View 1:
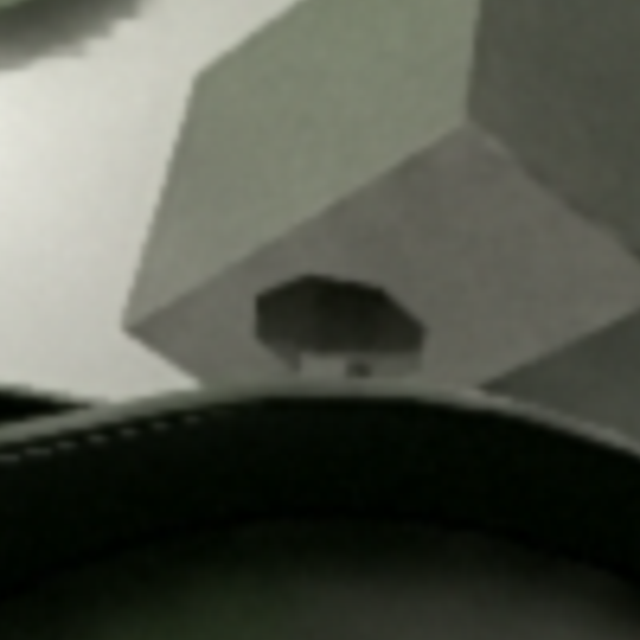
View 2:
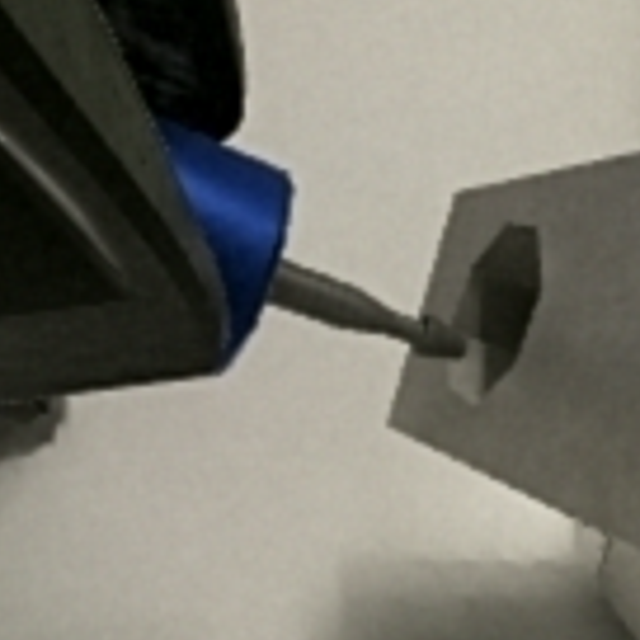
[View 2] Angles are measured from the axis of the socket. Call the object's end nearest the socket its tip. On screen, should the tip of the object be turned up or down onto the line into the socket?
up
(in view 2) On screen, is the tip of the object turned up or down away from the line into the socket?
down
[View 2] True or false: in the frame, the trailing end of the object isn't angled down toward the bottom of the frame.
True
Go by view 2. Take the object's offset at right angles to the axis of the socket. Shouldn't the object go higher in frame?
Yes
